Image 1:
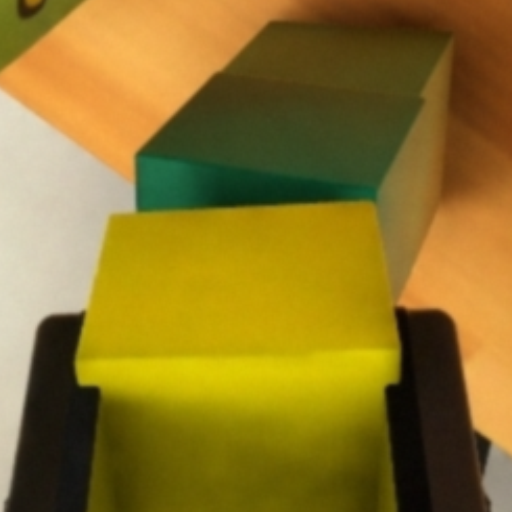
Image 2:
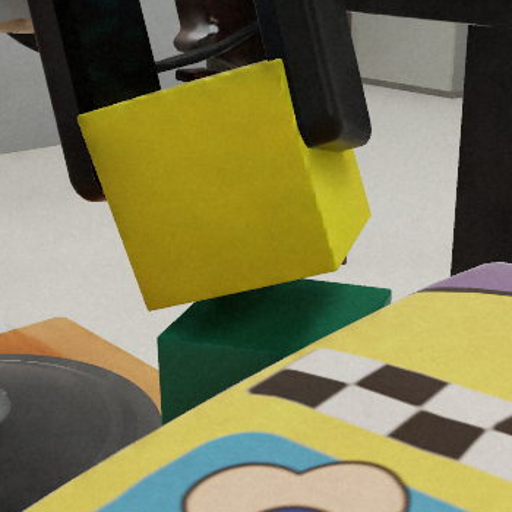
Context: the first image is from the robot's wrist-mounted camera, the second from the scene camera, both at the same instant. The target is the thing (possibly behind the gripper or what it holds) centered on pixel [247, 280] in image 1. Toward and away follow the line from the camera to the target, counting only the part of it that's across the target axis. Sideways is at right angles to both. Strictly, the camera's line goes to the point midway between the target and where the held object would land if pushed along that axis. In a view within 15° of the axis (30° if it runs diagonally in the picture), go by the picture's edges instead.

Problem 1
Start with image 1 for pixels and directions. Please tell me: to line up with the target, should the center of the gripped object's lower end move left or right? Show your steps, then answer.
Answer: Leading end at [245, 320], target at [247, 280]
Gap along the axis ≈ 8.0 mm
Pushed straight on, it lands at [266, 287]
Its miss has a component of 19.7 px right
Scale that way ≈ 8.24 px/mm
Offset = 19.7 / 8.24 = 2.4 mm
So: Left

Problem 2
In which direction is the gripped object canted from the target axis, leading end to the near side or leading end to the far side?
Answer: Far side

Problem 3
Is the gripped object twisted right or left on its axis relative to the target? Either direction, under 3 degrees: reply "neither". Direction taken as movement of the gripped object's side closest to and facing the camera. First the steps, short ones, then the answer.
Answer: Across its leading end, its midline runs from [122, 324] to [372, 316]
Matched to the target, that would run from [122, 317] to [371, 323]
So it's rolled about 4° left
So: Left
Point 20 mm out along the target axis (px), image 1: [189, 369]
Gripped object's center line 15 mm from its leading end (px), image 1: [244, 398]
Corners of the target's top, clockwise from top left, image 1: [131, 152], [378, 190], [357, 403], [138, 356]
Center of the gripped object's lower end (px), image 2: [268, 259]
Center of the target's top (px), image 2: [283, 310]
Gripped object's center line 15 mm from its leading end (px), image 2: [238, 166]
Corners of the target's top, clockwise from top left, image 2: [153, 336], [228, 268], [393, 287], [352, 362]
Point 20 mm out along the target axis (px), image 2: [282, 186]
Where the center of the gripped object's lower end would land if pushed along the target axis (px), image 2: [268, 307]

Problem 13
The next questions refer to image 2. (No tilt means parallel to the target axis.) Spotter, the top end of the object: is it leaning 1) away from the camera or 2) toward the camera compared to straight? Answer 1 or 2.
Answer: 1
